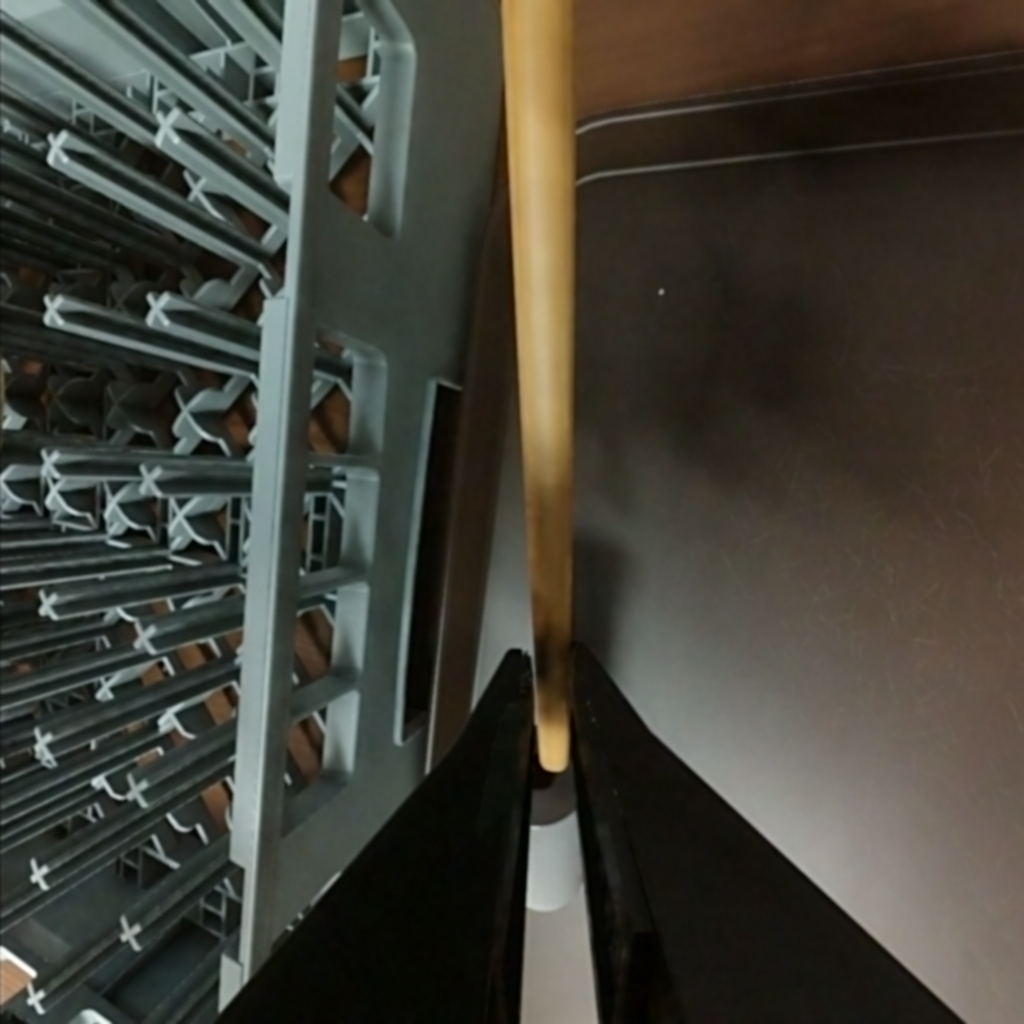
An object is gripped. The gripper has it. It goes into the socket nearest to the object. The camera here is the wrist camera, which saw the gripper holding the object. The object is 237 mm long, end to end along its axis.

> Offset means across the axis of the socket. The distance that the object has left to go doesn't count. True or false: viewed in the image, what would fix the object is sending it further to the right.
False
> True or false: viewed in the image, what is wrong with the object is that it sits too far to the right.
True
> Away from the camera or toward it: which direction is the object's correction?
Away from the camera.
